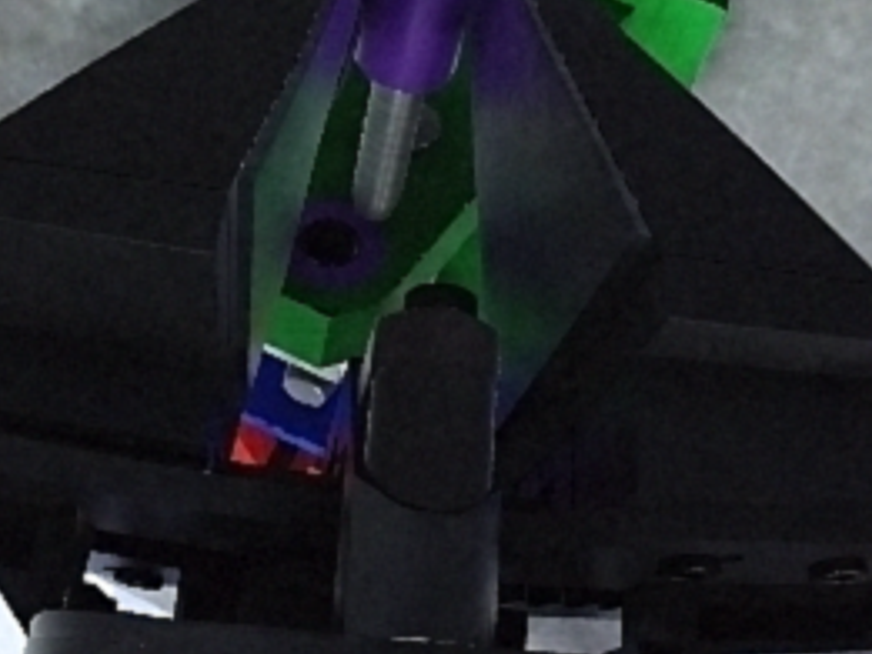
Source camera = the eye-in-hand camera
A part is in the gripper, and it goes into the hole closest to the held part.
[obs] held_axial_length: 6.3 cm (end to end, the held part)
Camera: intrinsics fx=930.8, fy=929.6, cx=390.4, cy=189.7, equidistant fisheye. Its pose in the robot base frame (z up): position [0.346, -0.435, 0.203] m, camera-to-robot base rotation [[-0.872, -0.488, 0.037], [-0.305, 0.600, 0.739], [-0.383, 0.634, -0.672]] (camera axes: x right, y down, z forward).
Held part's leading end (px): [372, 209]
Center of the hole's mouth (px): [330, 242]
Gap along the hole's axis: 0.0019 m
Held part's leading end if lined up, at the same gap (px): [331, 235]
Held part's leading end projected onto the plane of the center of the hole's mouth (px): [371, 217]
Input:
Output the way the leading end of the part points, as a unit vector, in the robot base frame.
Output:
[-0.19, 0.98, 0.09]
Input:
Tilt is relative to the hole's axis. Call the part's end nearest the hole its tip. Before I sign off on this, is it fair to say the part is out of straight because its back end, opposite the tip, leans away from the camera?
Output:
Yes
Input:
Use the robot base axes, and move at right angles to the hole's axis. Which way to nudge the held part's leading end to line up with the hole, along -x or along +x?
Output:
+x
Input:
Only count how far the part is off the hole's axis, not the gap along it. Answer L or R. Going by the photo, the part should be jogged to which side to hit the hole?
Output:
L
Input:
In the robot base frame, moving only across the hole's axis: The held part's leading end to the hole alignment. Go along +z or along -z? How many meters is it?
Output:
+z, 0.0084 m
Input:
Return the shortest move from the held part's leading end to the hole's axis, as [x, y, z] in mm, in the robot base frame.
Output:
[3.5, 0.5, 8.4]
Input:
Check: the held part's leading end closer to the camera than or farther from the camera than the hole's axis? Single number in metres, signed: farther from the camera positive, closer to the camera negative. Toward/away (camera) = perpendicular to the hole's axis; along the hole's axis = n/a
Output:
0.0071
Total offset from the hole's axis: 0.0091 m
